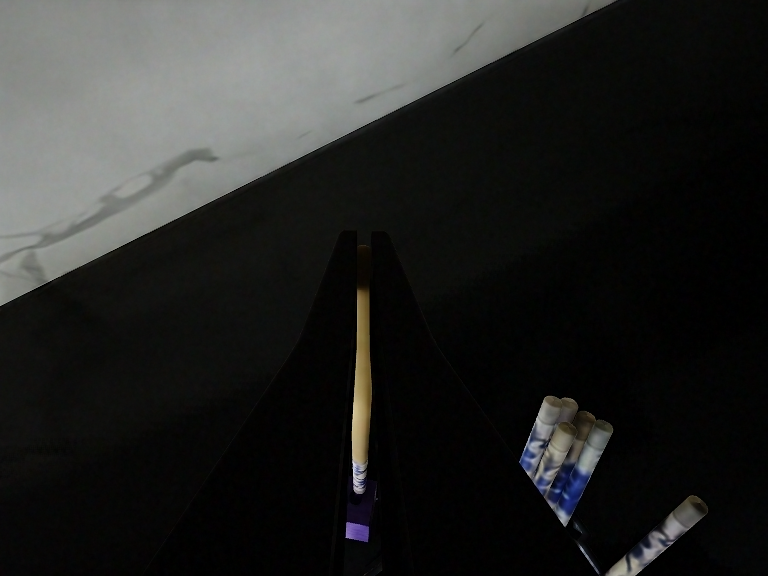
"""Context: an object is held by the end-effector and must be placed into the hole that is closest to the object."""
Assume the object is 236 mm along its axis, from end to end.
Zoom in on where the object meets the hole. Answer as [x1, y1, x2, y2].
[300, 430, 400, 530]
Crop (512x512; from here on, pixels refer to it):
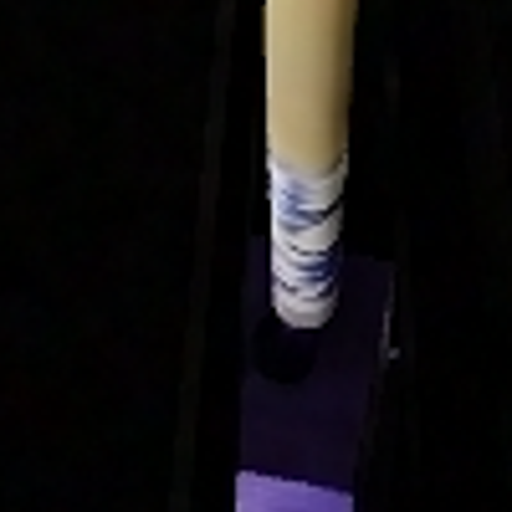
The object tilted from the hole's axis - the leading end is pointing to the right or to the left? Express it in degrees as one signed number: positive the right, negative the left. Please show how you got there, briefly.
Leading end at (306, 295)
50 mm back along its center line: (307, 194)
If it were straight, that would be at (304, 150)
The difference has a component of 2.3 px to the right
At about 10.11 px/mm, that's 2.3 / 10.11 = 0.2 mm
Its rear end leans asin(0.2 / 50) = 0° that way
Final answer: 0
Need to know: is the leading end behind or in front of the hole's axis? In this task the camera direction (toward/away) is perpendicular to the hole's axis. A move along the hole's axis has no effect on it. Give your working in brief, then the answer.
Leading end at (306, 295), hole at (284, 346)
Gap along the axis ≈ 2.5 mm
Pushed straight in, it lands at (306, 302)
Its miss has a component of 43.6 px away from the viewer
Scale that way ≈ 9.04 px/mm
Offset = 43.6 / 9.04 = 4.8 mm
Final answer: Behind
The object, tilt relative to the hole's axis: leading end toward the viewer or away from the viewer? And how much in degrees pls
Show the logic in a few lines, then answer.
If it were straight, the object would be seen about 16° from end-on
It's seen about 11° from end-on
Its rear end leans 16 - 11 = 5° toward the viewer, so its leading end points away from the viewer
Final answer: 5° away
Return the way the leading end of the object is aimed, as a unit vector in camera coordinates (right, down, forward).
[-0.04, 0.53, 0.85]
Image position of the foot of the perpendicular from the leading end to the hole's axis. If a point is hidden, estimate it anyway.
(284, 340)
